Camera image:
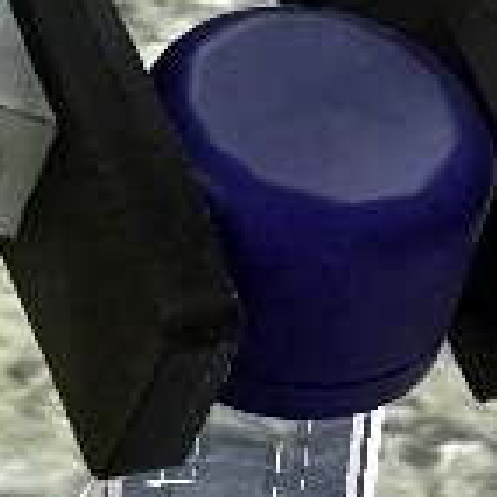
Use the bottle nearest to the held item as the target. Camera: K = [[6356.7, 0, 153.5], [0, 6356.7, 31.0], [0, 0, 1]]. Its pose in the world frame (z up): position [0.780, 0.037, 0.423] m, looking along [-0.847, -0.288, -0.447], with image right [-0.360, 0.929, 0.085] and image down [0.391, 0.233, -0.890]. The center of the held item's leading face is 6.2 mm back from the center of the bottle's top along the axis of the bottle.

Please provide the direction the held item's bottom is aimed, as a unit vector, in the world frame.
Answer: [-0.18, -0.21, -0.96]

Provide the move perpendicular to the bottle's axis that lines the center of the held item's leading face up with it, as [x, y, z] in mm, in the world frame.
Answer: [1.7, -0.8, 0.0]

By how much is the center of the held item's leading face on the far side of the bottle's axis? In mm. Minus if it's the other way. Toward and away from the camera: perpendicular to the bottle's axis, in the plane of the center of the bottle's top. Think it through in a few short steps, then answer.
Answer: Bottom at (269, 294), bottle at (246, 367)
Gap along the axis ≈ 6.2 mm
Pushed straight on, it lands at (262, 360)
Its miss has a component of 8.5 px farther from the camera
Scale that way ≈ 6.05 px/mm
Offset = 8.5 / 6.05 = 1.4 mm
So: 1.4

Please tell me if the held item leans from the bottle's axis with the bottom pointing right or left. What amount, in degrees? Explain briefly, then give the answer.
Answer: Bottom at (269, 294)
20 mm back along its center line: (325, 114)
If it were straight, that would be at (293, 75)
The difference has a component of 35.9 px right
At about 12.6 px/mm, that's 35.9 / 12.6 = 2.8 mm
Its tail end leans asin(2.8 / 20) = 8° that way, so its bottom points left
So: left, 8 deg

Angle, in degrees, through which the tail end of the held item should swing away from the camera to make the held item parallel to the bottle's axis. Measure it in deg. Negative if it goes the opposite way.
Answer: 14

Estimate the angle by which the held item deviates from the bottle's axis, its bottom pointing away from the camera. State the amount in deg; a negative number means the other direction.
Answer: 14

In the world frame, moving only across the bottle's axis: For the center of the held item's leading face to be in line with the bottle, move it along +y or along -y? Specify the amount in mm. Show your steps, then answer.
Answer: Move right ≈ -1.2 mm, along [-0.30, 0.95, 0.00]
Move farther from the camera ≈ -1.4 mm, along [-0.95, -0.30, 0.00]
y: -1.2 × 0.95 + -1.4 × -0.3 = -0.7 mm
So: -y, 0.7 mm

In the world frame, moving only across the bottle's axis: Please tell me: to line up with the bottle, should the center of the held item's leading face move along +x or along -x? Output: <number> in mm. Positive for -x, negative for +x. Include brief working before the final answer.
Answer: Move right ≈ -1.2 mm, along [-0.30, 0.95, 0.00]
Move farther from the camera ≈ -1.4 mm, along [-0.95, -0.30, 0.00]
x: -1.2 × -0.3 + -1.4 × -0.95 = 1.7 mm
So: -1.7

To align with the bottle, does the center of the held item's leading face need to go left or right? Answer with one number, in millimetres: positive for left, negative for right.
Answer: 1.2

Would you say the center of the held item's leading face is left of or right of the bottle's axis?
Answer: right
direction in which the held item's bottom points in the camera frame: [-0.21, 0.74, 0.64]
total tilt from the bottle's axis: 16 deg
